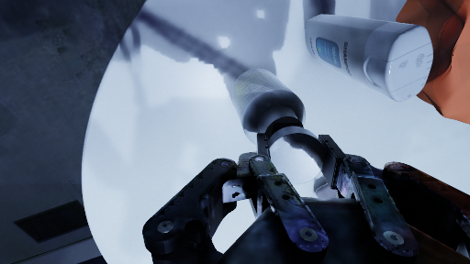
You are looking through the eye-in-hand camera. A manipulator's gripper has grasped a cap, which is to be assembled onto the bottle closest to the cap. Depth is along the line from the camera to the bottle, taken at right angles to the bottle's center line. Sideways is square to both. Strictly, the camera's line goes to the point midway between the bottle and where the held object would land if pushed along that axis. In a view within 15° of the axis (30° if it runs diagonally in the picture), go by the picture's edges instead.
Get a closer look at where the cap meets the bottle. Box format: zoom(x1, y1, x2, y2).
zoom(230, 90, 330, 190)
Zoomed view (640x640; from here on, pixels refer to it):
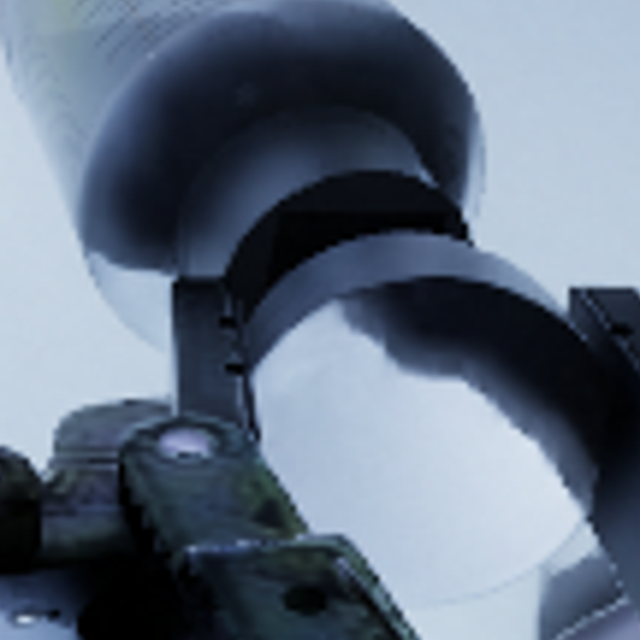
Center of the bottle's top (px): (347, 288)
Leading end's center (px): (394, 381)
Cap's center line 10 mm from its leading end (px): (409, 422)
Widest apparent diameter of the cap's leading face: 328 px
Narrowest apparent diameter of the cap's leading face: 283 px
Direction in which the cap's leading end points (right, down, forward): [0.06, -0.37, 0.93]
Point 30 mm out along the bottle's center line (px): (449, 435)
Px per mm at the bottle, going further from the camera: 6.6
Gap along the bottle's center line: 0.0141 m
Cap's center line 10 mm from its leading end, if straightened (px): (429, 433)
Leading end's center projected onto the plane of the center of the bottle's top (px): (350, 316)
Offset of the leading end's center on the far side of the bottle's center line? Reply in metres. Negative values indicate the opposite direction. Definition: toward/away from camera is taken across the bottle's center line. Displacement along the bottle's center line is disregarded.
0.0038
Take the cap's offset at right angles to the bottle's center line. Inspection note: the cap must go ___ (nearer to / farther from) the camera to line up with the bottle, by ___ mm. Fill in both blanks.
Nearer to, 3.8 mm
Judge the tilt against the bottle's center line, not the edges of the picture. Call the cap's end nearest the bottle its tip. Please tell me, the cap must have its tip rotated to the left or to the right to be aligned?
To the left.
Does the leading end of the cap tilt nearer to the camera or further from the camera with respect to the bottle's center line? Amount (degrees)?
14° further
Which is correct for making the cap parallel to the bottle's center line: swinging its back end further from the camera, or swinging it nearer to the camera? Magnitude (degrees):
14° further
